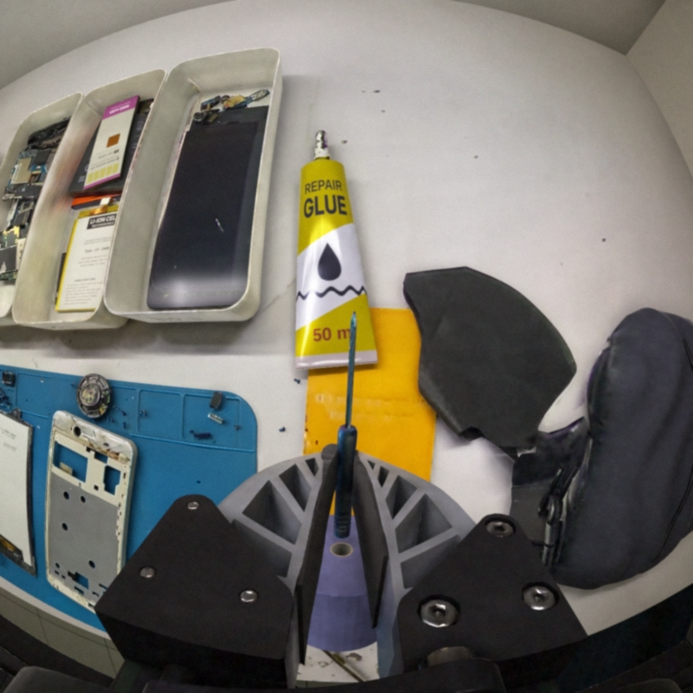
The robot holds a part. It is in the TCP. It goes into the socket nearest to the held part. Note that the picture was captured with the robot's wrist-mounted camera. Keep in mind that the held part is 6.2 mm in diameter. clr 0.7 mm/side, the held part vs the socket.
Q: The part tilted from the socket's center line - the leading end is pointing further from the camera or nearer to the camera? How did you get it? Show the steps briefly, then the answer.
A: Leading end at (341, 534)
50 mm back along its center line: (348, 413)
If it were straight, that would be at (349, 408)
The difference has a component of 4.4 px nearer to the camera
At about 1.01 px/mm, that's 4.4 / 1.01 = 4.4 mm
Its back end leans asin(4.4 / 50) = 5° that way, so its leading end points further from the camera
Answer: Further

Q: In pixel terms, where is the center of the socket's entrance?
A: (341, 549)

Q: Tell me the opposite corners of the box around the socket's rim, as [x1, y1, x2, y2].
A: [331, 543, 351, 555]

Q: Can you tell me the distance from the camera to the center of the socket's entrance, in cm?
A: 14.2 cm

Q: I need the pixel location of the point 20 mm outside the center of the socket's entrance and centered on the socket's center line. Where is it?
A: (344, 507)

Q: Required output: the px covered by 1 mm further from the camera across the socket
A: 1.6

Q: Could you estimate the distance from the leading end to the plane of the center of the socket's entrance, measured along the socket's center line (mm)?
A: 7.5 mm

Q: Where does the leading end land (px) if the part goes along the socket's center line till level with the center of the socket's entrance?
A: (340, 548)
